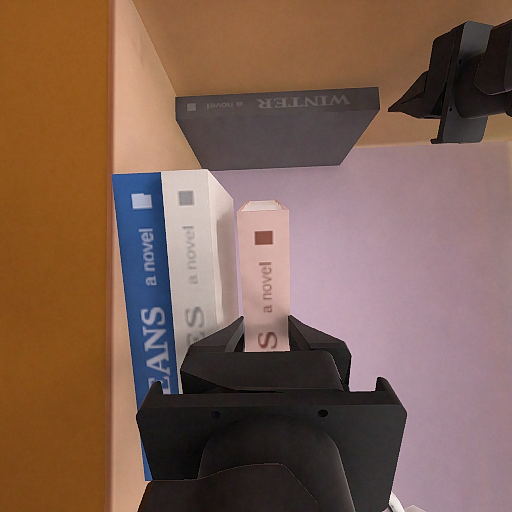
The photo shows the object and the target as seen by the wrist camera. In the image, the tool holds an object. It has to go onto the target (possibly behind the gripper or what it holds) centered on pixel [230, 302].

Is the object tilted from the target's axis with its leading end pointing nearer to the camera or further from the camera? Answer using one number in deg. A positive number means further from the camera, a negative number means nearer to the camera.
1
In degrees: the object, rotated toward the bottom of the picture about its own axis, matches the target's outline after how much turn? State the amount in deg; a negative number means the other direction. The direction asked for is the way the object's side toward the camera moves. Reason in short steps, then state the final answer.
Across its leading end, its midline runs from [244, 204] to [254, 394]
Matched to the target, that would run from [245, 204] to [254, 406]
So it's rolled about 9° toward the bottom of the picture
Final answer: -9
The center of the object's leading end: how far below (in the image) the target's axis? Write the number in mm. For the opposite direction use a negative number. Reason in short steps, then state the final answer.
Leading end at [249, 310], target at [230, 302]
Gap along the axis ≈ 18.8 mm
Pushed straight on, it lands at [233, 310]
Its miss has a component of 8.0 px toward the bottom of the picture
Scale that way ≈ 0.94 px/mm
Offset = 8.0 / 0.94 = 8.5 mm
Final answer: 8.5
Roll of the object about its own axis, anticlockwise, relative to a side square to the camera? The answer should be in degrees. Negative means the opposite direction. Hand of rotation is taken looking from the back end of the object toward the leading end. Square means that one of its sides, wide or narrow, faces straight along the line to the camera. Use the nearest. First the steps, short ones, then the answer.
Across its leading end, its midline runs from [244, 204] to [254, 394]
Square to the camera, that would run from [247, 212] to [252, 426]
So it's rolled about 28° anticlockwise
Final answer: 28
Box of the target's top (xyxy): [207, 168, 241, 483]
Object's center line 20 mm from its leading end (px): [267, 309]
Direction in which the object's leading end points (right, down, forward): [-1.00, 0.04, 0.03]
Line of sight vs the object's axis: 87°
